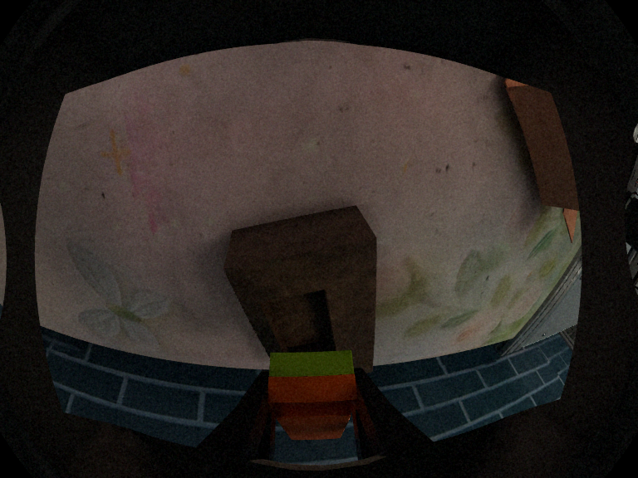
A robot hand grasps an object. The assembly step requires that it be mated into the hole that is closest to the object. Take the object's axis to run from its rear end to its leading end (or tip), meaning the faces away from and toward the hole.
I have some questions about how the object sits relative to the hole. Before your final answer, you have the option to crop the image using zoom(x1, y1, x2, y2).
zoom(150, 228, 400, 478)
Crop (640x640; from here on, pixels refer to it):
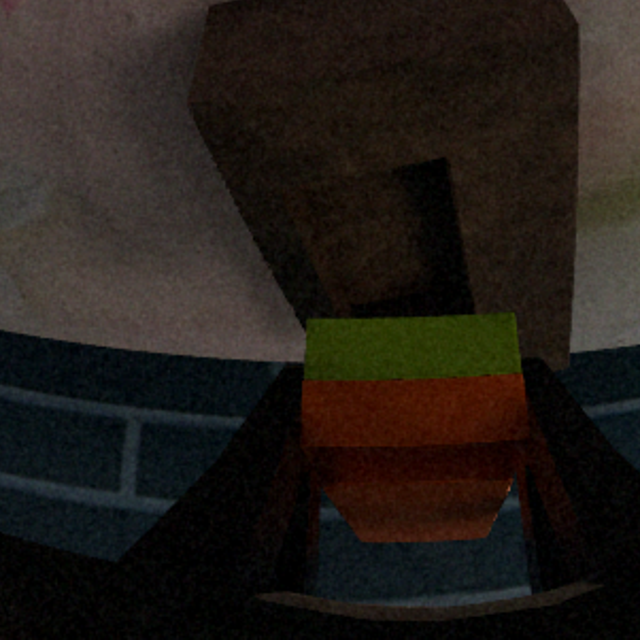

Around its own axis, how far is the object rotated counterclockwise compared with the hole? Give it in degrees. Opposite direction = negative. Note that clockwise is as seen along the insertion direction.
-7.1

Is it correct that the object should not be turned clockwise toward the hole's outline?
Yes

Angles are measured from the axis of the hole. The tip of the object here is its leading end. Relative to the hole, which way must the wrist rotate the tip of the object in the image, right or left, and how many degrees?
Left, 6.5 degrees

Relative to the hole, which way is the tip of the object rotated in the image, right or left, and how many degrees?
Right, 6.5 degrees

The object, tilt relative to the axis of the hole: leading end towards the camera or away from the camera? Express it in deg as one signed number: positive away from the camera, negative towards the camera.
-3.5

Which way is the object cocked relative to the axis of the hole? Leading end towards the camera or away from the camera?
Towards
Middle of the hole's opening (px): (393, 272)
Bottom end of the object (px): (416, 392)
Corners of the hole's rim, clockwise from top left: (278, 189), (448, 156), (478, 328), (355, 351)
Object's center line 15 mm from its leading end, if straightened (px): (428, 465)
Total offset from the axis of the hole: 1.7 mm
